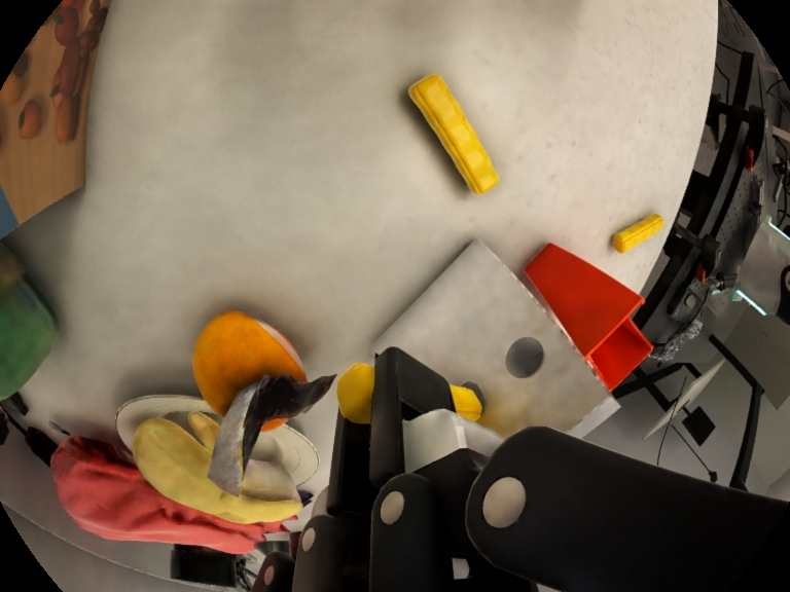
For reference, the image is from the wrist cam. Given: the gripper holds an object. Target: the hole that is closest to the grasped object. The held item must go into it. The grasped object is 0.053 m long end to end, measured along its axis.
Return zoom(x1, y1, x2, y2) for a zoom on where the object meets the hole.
zoom(430, 350, 540, 460)
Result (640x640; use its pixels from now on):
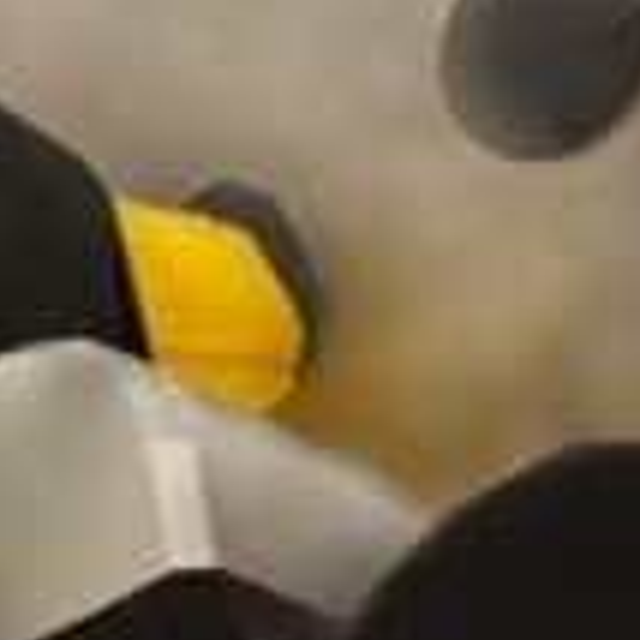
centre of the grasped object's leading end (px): (214, 335)
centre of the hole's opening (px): (212, 310)
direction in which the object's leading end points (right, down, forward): [0.69, 0.34, 0.64]
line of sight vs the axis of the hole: 37°
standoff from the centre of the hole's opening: 1.1 mm
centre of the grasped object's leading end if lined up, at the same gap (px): (203, 307)
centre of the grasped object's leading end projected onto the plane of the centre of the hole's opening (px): (224, 338)
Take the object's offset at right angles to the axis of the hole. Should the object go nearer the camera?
No
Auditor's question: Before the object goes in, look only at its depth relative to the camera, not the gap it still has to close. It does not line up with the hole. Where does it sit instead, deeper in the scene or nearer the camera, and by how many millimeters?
Nearer the camera, 1.6 mm
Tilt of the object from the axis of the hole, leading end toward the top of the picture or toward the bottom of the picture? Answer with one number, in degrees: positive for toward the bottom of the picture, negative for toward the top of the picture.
-5
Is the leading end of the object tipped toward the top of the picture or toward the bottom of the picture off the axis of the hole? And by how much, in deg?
up, 5°
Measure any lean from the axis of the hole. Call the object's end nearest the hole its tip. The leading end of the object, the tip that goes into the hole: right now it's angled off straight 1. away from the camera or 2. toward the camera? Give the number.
1
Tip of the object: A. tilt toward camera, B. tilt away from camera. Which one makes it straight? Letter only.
A
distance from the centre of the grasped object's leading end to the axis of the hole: 2.1 mm
